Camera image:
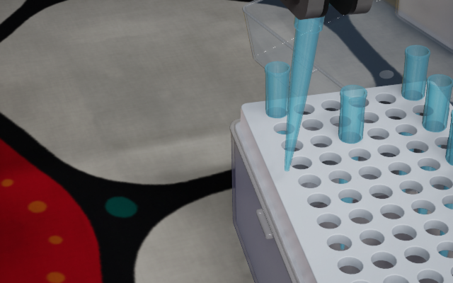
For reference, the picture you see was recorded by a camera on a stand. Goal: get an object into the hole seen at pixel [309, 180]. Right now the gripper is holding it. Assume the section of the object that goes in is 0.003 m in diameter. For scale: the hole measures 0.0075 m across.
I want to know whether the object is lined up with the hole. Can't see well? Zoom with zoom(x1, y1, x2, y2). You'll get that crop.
zoom(220, 90, 370, 240)
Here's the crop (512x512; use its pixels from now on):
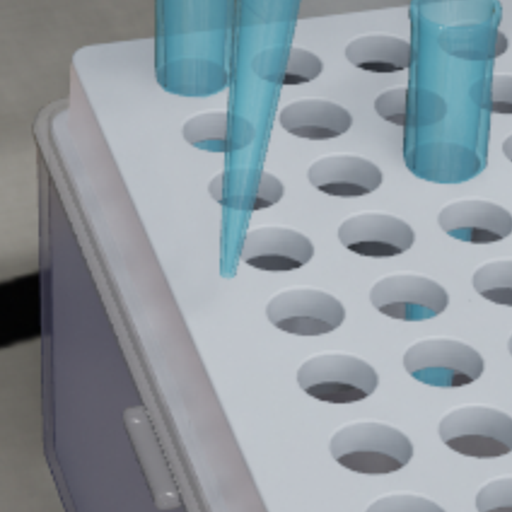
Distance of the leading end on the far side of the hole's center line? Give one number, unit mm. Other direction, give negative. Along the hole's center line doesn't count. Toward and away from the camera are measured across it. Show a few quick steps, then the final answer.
Leading end at (227, 274), hole at (305, 310)
Gap along the axis ≈ 7.3 mm
Pushed straight in, it lands at (224, 334)
Its miss has a component of 28.6 px closer to the camera
Scale that way ≈ 6.33 px/mm
Offset = 28.6 / 6.33 = 4.5 mm
Answer: -4.5
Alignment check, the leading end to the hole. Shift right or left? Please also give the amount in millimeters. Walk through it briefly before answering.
Leading end at (227, 274), hole at (305, 310)
Gap along the axis ≈ 7.3 mm
Pushed straight in, it lands at (224, 334)
Its miss has a component of 79.3 px left
Scale that way ≈ 10.33 px/mm
Offset = 79.3 / 10.33 = 7.7 mm
Answer: Right, 7.7 mm
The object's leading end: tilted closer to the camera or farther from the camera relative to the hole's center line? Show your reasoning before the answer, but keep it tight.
Leading end at (227, 274)
20 mm back along its center line: (253, 97)
If it were straight, that would be at (235, 101)
The difference has a component of 5.4 px farther from the camera
At about 6.1 px/mm, that's 5.4 / 6.1 = 0.9 mm
Its tail end leans asin(0.9 / 20) = 3° that way, so its leading end points closer to the camera
Answer: Closer
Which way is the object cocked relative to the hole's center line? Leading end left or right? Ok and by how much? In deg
Left, 5°
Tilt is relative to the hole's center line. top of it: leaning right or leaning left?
right
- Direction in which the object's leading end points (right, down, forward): [-0.09, 0.83, 0.55]
